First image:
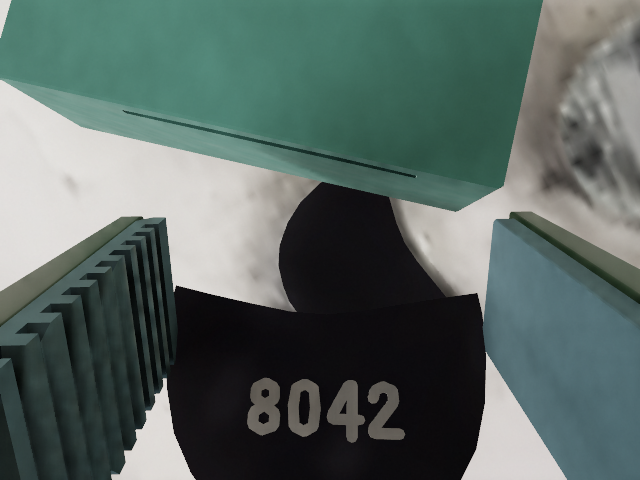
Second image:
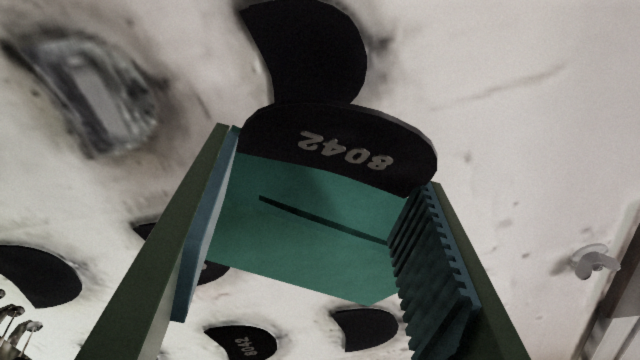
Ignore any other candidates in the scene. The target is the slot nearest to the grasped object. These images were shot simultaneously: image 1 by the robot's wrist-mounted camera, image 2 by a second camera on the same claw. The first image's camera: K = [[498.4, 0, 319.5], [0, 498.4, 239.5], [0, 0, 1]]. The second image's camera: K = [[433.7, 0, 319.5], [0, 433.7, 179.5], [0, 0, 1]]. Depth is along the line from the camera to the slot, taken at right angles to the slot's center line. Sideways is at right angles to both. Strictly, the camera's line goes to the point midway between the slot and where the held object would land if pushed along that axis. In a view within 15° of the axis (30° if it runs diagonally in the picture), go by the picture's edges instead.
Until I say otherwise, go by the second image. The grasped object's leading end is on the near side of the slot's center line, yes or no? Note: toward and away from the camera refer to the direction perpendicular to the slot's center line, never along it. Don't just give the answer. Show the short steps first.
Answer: The second image: leading end at [323, 175], slot at [330, 223]
The first image: leading end at [326, 287], slot at [267, 143]
Let g be the gap along the axis, d the offset away from the second image's camera, and s the offset downward in the second image
s ≈ -13.1 mm
In the second image it looks 7.1 mm out along the axis: 0.66 g + 0.75 d + 0.05 s = 7.1
In the first image it looks 21.4 mm out along the axis: 0.97 g + 0.2 d - 0.1 s = 21.4
Solving: g = 22.7 mm, d = -9.6 mm
=> yes

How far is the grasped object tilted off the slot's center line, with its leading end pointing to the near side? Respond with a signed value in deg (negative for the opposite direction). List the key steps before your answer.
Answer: Leading end at [323, 175]
30 mm back along its center line: [361, 134]
If it were straight, that would be at [384, 116]
The difference has a component of 23.8 px to the near side
At about 2.49 px/mm, that's 23.8 / 2.49 = 9.6 mm
Its tail end leans asin(9.6 / 30) = 19° that way, so its leading end points to the far side
=> -19

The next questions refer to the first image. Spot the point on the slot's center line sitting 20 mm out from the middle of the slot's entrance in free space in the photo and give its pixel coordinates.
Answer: [240, 251]

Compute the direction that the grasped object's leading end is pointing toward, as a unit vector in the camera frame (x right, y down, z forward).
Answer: [0.04, -0.94, 0.33]

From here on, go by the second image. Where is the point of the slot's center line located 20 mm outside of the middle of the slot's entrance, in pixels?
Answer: [363, 198]

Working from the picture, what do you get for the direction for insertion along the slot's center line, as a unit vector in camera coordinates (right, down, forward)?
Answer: [-0.50, 0.48, 0.72]

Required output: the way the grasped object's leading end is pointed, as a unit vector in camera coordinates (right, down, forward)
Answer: [-0.29, 0.32, 0.90]

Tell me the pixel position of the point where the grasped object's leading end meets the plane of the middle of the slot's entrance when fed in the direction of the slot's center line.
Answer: [288, 208]

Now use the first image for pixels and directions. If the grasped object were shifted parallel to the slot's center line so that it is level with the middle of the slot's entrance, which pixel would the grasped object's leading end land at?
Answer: [355, 163]

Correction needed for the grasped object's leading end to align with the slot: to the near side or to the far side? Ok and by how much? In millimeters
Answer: 1.6 mm to the far side

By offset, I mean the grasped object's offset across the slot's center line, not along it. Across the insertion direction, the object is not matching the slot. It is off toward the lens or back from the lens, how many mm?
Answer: Toward the lens, 1.6 mm.

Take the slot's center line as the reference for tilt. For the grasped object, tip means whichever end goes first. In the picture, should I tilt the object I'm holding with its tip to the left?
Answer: No
